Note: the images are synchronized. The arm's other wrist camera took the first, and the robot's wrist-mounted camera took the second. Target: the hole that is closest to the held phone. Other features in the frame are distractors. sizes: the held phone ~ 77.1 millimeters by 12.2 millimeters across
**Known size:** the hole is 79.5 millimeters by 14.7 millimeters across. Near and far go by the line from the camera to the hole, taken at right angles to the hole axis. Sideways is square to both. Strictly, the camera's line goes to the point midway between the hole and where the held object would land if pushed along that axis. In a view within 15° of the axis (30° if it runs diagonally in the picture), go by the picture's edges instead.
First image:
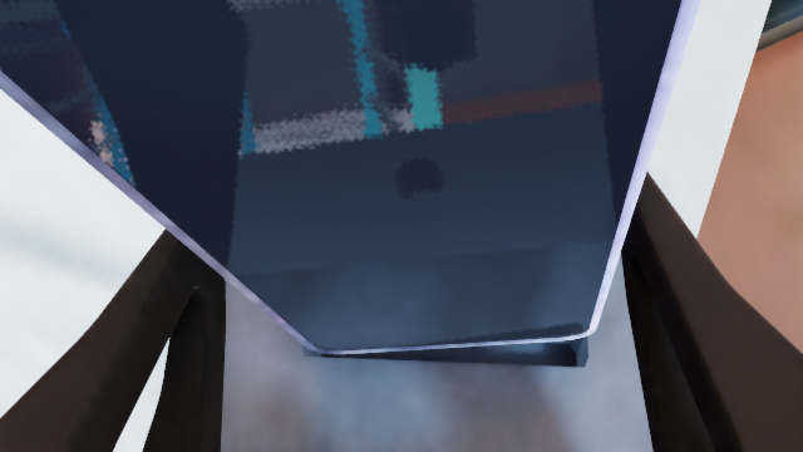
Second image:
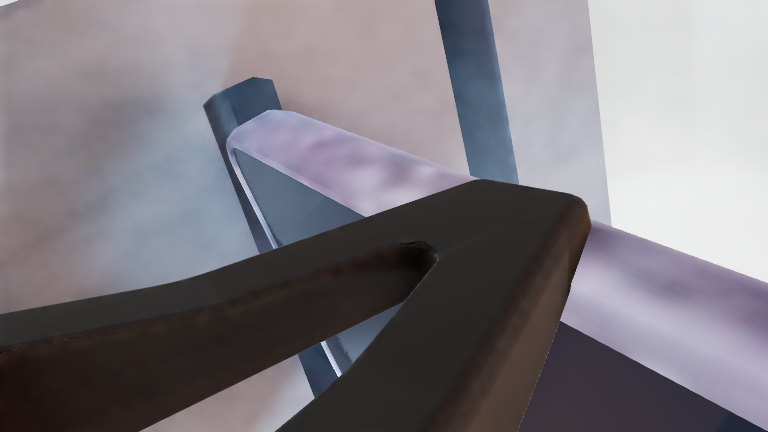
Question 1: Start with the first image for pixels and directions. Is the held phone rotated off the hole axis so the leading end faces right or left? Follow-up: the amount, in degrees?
3.8° right
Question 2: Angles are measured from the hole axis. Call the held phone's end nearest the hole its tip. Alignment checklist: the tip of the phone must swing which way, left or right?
left
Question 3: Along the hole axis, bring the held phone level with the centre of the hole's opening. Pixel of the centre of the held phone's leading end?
(451, 333)
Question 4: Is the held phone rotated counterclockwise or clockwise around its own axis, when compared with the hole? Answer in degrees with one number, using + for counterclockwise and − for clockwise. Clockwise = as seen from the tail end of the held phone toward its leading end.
4.9
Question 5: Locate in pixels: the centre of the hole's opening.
(442, 336)
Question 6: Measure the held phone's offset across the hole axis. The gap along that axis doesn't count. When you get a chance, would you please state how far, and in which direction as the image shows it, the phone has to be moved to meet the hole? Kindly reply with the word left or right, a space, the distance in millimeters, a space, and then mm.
left 3 mm
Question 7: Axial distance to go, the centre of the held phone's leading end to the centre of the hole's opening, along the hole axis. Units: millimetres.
5 mm
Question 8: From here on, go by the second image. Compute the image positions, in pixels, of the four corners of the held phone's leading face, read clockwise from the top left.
(222, 149), (274, 119), (390, 373), (350, 403)
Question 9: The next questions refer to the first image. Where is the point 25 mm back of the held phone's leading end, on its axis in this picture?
(441, 302)
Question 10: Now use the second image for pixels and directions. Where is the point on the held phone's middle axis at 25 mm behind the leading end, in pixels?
(376, 318)
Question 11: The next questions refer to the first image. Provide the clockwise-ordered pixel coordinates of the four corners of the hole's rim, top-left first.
(306, 306), (586, 315), (588, 367), (300, 356)
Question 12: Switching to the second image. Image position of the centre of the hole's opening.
(297, 259)
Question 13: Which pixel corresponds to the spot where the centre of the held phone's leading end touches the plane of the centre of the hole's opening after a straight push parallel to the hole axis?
(304, 266)
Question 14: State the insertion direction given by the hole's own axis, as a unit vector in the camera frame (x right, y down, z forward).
[-0.58, -0.28, 0.77]
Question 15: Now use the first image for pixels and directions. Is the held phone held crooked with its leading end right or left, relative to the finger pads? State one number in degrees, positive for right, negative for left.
0.1
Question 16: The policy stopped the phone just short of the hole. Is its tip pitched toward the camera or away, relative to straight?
Its tip is pitched away from the camera.
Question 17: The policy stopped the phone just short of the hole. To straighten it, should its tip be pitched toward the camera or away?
Its tip should be pitched toward the camera.
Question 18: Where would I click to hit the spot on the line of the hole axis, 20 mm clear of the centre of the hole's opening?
(439, 312)
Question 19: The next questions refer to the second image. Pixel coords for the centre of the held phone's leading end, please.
(315, 274)
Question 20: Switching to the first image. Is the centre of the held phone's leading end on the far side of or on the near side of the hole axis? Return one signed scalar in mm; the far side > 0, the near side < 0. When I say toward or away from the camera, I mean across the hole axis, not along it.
1
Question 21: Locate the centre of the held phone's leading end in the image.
(450, 328)
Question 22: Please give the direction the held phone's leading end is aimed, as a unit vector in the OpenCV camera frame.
[0.15, 0.37, 0.92]
